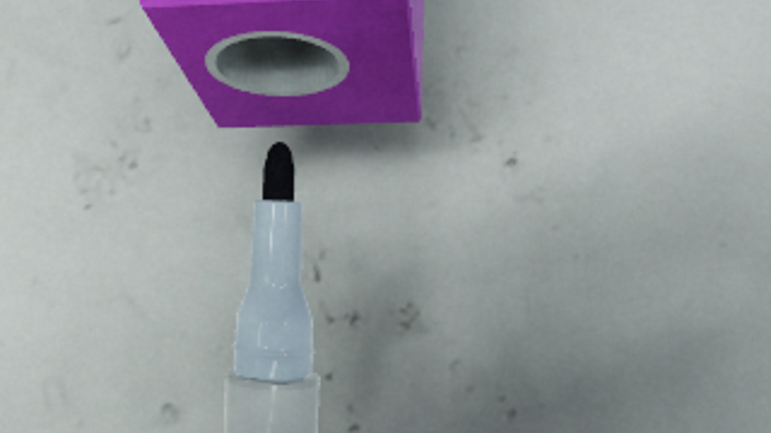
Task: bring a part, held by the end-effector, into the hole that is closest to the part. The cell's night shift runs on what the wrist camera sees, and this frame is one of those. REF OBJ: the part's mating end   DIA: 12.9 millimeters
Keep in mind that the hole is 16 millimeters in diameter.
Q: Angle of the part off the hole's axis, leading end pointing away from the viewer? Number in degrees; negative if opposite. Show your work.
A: If it were straight, the part would be seen about 69° from end-on
It's seen about 88° from end-on
Its back end leans 88 - 69 = 19° away from the viewer, so its leading end points toward the viewer
So: -19
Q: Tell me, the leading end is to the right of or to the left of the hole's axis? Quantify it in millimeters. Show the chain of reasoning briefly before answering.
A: Leading end at (280, 142), hole at (277, 66)
Gap along the axis ≈ 9.2 mm
Pushed straight in, it lands at (281, 74)
Its miss has a component of 4.7 px to the right
Scale that way ≈ 7.65 px/mm
Offset = 4.7 / 7.65 = 0.6 mm
So: 0.6 mm right
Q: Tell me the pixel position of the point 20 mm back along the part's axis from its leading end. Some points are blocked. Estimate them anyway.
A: (275, 294)
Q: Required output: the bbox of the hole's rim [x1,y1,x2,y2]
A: [215, 36, 339, 92]
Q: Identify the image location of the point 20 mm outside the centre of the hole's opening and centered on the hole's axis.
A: (273, 216)
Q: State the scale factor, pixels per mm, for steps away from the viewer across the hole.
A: 3.4
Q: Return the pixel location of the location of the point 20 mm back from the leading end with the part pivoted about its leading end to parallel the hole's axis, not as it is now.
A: (275, 291)
